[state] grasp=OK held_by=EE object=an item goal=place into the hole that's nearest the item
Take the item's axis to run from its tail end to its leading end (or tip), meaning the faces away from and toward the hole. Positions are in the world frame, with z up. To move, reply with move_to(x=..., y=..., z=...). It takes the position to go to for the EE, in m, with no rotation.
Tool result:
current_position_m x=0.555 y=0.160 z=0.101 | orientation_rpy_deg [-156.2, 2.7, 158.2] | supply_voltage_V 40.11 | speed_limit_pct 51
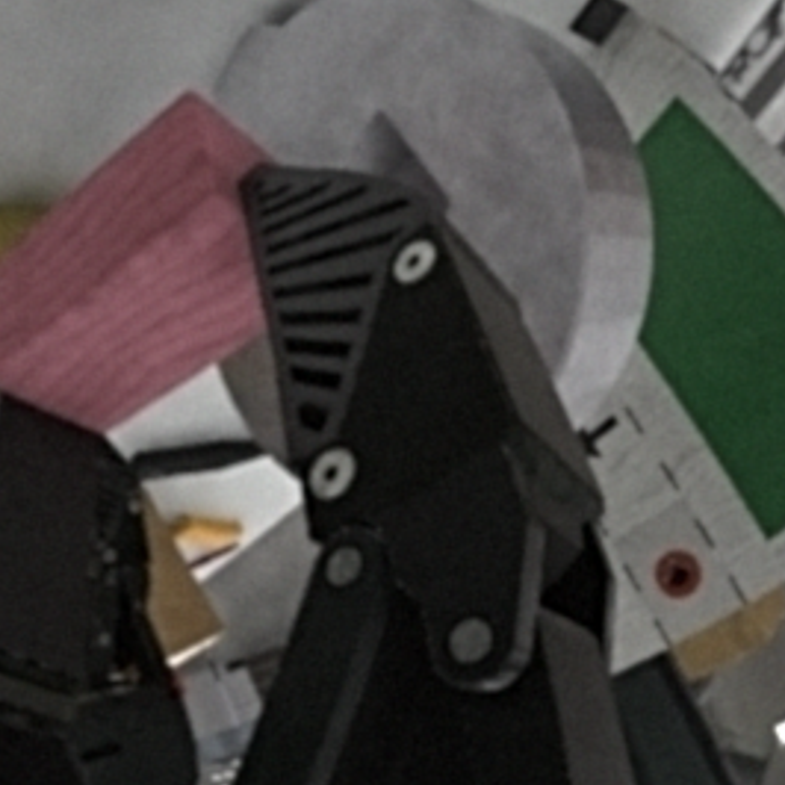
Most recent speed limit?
51%
